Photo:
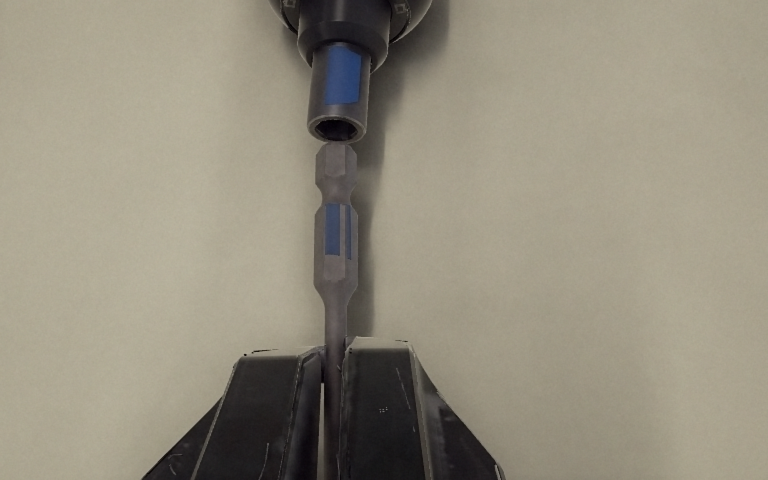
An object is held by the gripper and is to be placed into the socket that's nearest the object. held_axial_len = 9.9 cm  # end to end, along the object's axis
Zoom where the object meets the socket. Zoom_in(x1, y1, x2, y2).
zoom_in(170, 100, 470, 400)
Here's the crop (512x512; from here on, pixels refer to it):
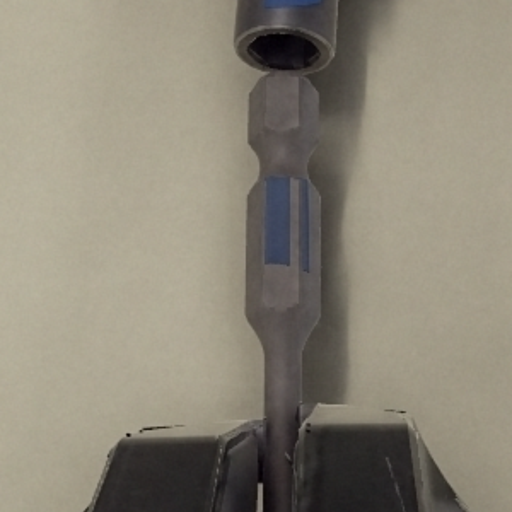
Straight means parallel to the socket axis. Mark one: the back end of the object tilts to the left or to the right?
right
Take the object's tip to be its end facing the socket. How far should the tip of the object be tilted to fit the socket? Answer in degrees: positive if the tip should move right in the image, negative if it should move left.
+4°
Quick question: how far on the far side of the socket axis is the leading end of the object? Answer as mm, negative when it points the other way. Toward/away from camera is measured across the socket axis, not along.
1.8
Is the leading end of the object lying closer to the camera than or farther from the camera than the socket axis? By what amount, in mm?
1.8 mm farther
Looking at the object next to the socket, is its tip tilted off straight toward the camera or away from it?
Its tip is tilted off away from the camera.
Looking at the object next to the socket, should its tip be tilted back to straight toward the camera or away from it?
Its tip should be tilted back toward the camera.
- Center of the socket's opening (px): (284, 52)
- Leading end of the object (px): (283, 84)
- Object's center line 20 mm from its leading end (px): (283, 264)
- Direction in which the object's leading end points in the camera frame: [-0.03, -0.91, 0.42]
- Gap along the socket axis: 2.7 mm
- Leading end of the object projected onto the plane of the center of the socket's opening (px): (285, 61)
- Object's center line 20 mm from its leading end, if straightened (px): (269, 269)
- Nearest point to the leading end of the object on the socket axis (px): (282, 76)
